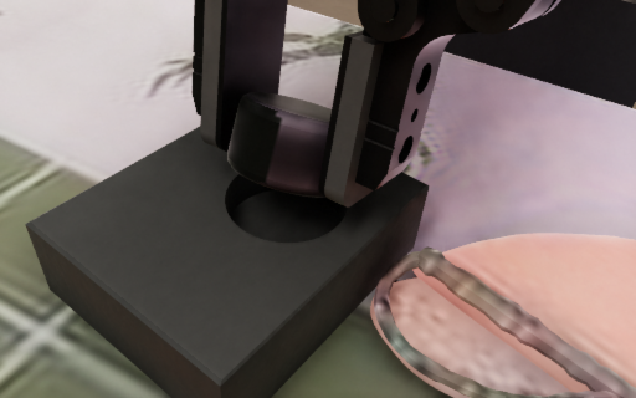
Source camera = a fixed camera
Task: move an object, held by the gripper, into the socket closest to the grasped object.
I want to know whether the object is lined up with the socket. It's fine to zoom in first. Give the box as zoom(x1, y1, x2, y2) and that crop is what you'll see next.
zoom(130, 60, 390, 320)
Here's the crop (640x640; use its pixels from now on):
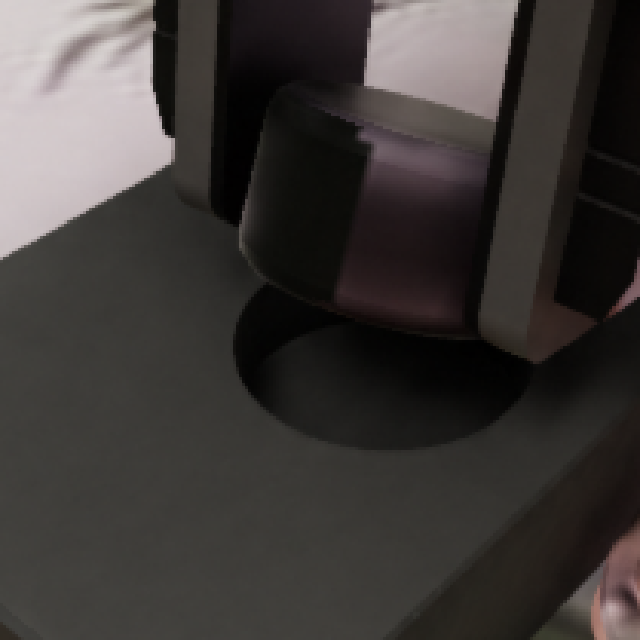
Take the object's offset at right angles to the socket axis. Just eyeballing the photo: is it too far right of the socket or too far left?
It's too far left.
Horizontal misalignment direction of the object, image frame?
left
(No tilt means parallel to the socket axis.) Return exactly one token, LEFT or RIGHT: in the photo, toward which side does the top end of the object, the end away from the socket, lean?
RIGHT
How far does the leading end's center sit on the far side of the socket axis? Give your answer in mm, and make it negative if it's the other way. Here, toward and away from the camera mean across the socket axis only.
1
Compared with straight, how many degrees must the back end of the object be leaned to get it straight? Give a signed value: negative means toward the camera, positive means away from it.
-24°
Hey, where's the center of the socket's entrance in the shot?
(385, 341)
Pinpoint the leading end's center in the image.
(381, 288)
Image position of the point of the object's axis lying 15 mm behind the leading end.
(419, 144)
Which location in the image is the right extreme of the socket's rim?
(536, 346)
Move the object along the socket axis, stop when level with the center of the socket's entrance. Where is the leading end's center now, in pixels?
(379, 337)
